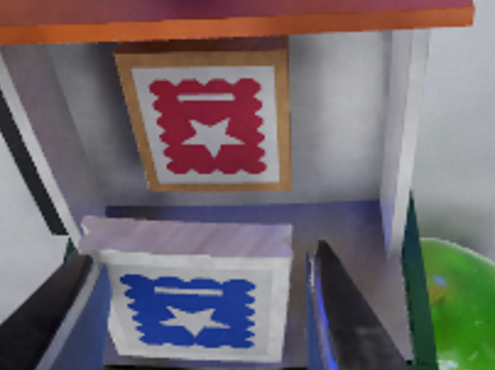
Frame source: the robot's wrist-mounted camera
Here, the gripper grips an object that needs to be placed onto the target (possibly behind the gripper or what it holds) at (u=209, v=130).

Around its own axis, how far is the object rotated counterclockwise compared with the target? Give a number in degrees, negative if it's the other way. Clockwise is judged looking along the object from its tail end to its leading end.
-3
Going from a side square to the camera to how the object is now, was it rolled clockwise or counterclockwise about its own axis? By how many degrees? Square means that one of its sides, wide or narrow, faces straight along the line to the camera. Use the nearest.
5 degrees counterclockwise
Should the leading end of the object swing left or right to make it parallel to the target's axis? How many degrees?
0 degrees
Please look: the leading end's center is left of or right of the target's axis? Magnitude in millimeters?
0.3 mm left
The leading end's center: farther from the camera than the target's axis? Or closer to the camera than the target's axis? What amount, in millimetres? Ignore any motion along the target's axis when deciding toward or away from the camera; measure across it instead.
4.8 mm farther
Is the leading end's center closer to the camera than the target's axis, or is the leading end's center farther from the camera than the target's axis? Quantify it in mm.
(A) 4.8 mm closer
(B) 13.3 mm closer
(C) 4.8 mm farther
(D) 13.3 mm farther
C
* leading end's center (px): (194, 285)
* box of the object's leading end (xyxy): [83, 215, 292, 334]
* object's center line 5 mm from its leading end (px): (192, 310)
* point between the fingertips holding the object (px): (189, 260)
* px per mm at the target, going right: 5.1
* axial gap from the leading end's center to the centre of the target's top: 32.2 mm
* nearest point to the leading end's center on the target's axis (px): (196, 271)
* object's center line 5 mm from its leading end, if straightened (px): (192, 310)
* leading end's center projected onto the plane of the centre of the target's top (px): (206, 145)
